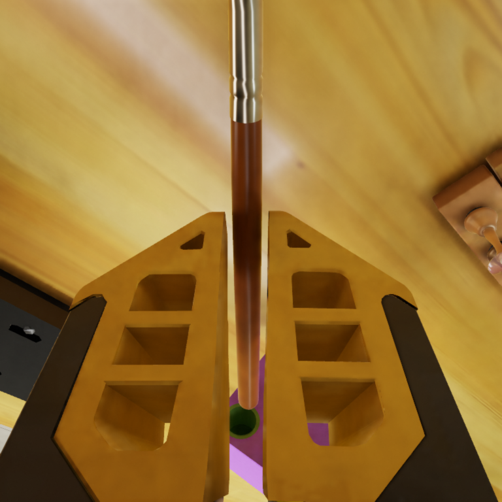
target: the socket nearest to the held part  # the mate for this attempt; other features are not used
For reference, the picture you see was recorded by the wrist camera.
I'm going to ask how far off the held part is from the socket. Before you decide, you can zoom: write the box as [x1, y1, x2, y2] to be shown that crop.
[190, 350, 310, 470]
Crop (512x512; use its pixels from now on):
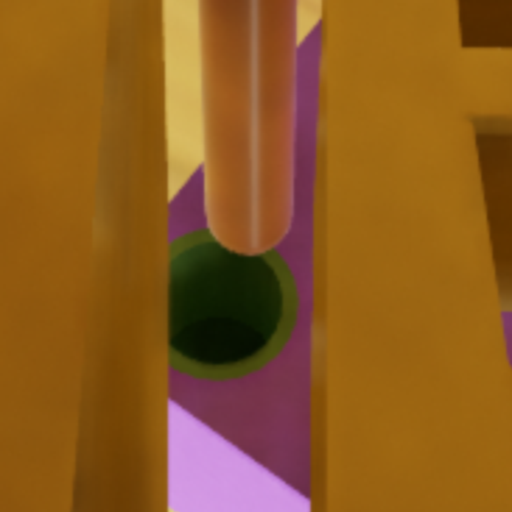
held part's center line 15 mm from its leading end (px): (248, 128)
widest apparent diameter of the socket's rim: 130 px
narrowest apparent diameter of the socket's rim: 123 px

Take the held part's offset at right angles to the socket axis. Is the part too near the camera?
Yes

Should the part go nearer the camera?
No
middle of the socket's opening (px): (217, 301)
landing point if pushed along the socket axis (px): (247, 318)

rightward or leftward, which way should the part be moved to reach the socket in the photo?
leftward

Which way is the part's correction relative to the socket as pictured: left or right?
Left

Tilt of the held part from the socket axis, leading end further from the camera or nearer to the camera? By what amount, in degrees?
further, 1°
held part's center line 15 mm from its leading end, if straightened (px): (251, 125)
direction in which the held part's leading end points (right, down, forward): [0.00, 0.75, 0.67]
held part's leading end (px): (249, 225)
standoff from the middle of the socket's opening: 16.1 mm
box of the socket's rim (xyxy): [152, 241, 282, 364]

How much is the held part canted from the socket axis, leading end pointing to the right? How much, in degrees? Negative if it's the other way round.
+1

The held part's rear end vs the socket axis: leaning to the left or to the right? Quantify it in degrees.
left, 1°
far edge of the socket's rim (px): (219, 241)
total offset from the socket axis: 3.1 mm
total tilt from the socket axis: 1°
